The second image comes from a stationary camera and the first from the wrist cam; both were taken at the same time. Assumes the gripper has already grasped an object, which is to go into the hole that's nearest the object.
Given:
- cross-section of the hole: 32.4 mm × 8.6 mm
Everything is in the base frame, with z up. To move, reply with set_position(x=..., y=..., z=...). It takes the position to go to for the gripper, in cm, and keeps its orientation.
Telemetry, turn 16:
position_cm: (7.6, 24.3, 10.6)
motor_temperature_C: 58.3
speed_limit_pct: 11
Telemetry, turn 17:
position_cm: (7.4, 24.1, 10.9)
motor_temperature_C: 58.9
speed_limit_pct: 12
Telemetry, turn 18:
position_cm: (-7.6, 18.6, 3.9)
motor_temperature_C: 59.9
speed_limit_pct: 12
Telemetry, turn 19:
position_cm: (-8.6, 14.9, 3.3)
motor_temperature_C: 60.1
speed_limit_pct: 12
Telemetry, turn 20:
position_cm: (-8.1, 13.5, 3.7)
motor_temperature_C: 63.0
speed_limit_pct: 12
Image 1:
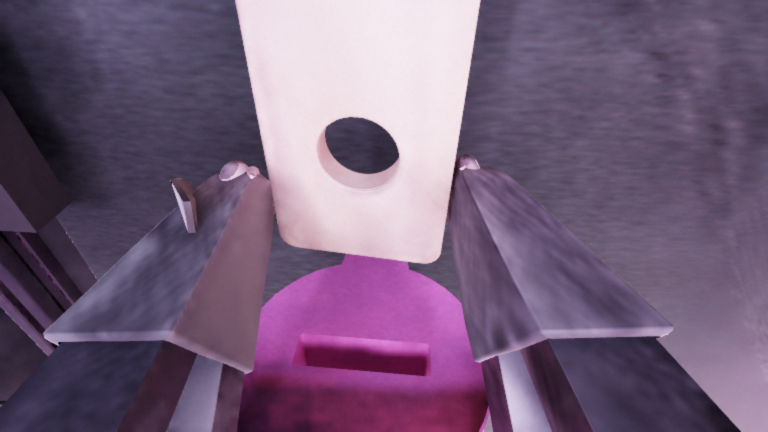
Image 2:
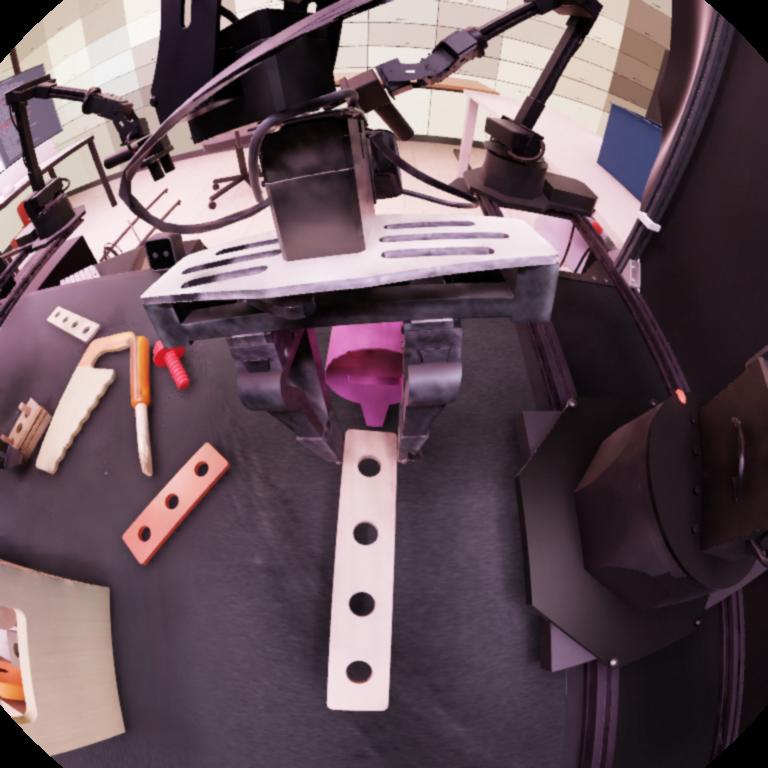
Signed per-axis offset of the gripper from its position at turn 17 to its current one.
(-15.5, -10.6, -7.2)
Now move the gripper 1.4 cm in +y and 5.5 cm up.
set_position(x=-8.1, y=14.9, z=9.2)
